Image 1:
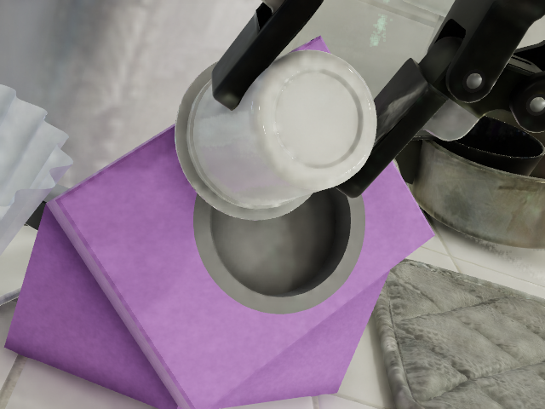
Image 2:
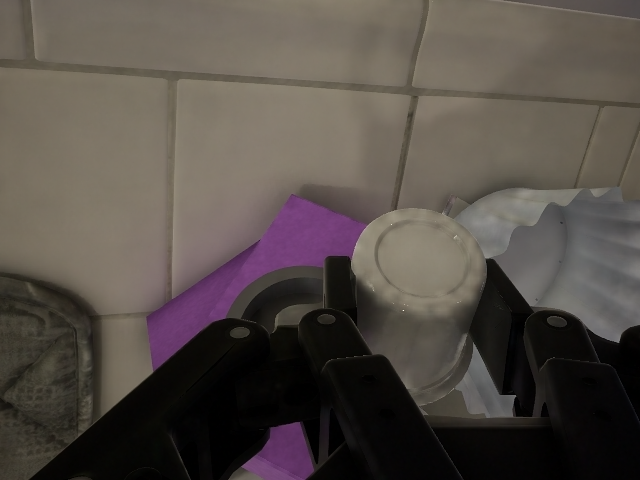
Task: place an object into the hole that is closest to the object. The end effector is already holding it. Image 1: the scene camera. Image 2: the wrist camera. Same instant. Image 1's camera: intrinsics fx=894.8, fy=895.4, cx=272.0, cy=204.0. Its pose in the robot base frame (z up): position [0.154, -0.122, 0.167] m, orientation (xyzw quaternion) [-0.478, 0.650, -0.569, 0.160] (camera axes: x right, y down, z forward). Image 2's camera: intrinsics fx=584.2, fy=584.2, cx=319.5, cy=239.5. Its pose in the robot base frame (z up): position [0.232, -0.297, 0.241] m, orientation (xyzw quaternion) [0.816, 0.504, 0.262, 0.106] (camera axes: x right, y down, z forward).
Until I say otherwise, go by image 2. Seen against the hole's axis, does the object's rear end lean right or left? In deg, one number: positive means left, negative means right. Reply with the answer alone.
1
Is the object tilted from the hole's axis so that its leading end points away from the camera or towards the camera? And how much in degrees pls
0°
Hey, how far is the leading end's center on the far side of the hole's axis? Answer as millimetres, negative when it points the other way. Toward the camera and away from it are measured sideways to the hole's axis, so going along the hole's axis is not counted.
-4
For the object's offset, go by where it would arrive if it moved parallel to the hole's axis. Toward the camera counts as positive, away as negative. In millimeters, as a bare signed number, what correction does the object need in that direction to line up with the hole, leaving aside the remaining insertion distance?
-4
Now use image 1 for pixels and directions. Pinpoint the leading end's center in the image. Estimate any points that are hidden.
(254, 137)
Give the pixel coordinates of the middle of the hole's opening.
(282, 220)
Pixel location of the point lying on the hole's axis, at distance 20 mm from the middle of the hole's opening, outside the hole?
(307, 219)
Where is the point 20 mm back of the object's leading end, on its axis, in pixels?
(280, 129)
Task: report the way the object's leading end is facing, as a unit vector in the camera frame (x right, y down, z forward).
[-0.38, 0.04, 0.93]
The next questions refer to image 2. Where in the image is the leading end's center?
(396, 333)
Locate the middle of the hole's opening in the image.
(305, 335)
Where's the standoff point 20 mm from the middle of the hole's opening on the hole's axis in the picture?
(308, 308)
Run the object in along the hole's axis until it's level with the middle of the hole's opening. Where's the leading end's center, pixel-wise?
(385, 364)
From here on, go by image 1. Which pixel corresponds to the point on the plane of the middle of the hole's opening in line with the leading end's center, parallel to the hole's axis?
(228, 145)
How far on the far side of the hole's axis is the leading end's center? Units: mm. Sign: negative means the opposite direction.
-14
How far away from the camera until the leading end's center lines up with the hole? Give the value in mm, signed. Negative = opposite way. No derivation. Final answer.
14
